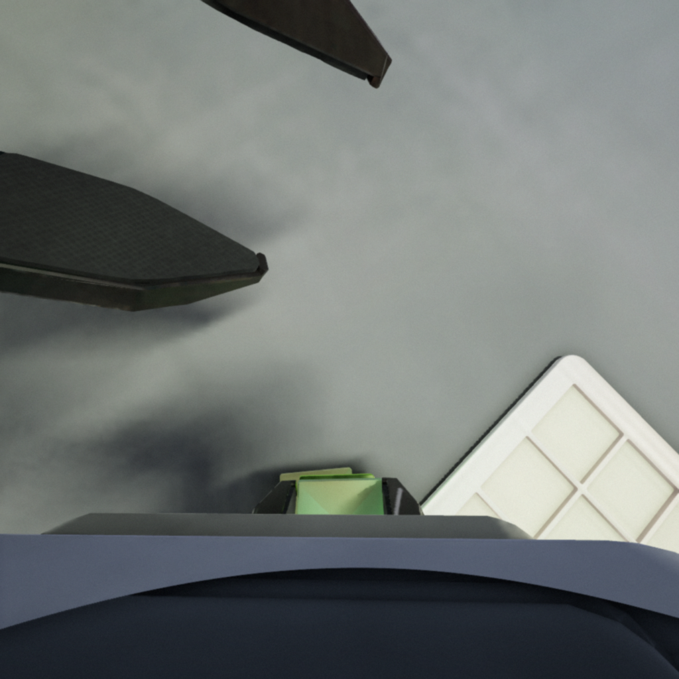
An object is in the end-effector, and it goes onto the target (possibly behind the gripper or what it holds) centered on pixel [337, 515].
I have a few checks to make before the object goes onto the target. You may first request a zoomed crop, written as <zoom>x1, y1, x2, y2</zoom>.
<zoom>250, 490, 420, 660</zoom>
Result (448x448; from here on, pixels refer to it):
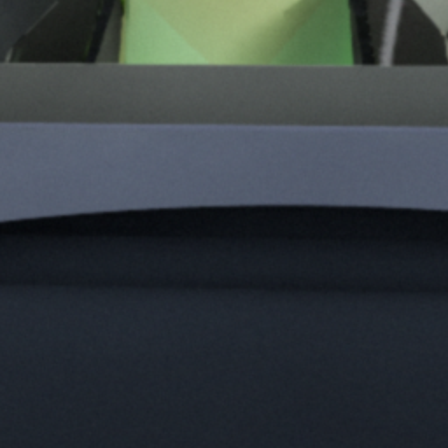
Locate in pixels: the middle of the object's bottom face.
[237, 85]
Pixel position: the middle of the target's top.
[231, 66]
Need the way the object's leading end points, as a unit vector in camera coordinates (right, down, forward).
[-0.14, 0.09, 0.99]
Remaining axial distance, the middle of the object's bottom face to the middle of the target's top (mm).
Unclear from nearly end-on: probably 14 to 31 mm. A side view would settle it.
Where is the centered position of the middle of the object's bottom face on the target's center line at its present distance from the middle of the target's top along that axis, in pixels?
[244, 97]
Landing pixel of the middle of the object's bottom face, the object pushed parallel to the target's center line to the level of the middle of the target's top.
[225, 55]
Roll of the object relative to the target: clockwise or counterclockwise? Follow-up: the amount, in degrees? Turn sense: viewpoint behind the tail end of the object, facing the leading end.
1° clockwise
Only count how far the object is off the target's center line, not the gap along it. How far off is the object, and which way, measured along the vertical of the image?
1.4 mm toward the top
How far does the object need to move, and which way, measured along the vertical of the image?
1.4 mm toward the bottom
